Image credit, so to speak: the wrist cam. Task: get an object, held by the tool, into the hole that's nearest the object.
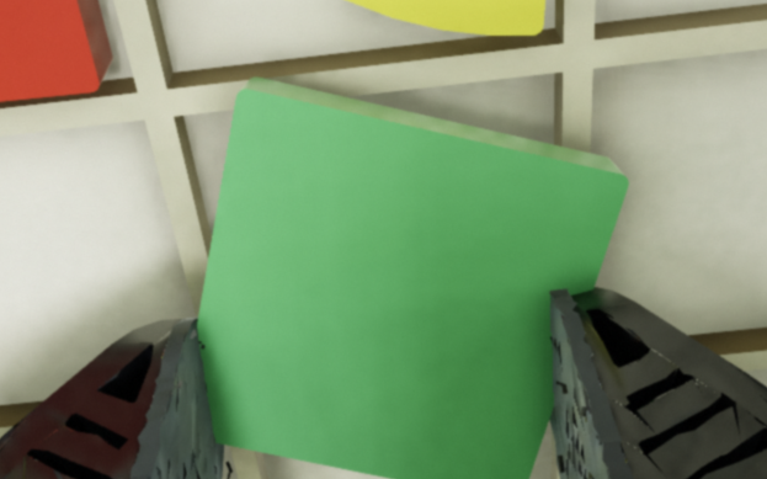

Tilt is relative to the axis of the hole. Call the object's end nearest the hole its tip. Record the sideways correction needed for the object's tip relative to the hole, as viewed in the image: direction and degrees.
Left, 2°
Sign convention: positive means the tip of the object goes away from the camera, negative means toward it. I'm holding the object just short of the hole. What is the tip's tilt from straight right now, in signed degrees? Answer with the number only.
13
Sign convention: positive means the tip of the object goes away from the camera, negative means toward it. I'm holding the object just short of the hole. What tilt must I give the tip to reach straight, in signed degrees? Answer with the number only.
-13
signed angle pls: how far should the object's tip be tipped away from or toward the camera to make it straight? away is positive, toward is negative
-13°
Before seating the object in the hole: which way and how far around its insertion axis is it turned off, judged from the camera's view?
clockwise 19°
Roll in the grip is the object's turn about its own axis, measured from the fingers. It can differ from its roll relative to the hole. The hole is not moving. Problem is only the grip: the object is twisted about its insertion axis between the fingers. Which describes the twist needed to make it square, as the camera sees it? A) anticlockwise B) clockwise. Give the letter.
A
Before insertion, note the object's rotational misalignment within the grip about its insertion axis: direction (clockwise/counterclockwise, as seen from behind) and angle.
Clockwise, 18°
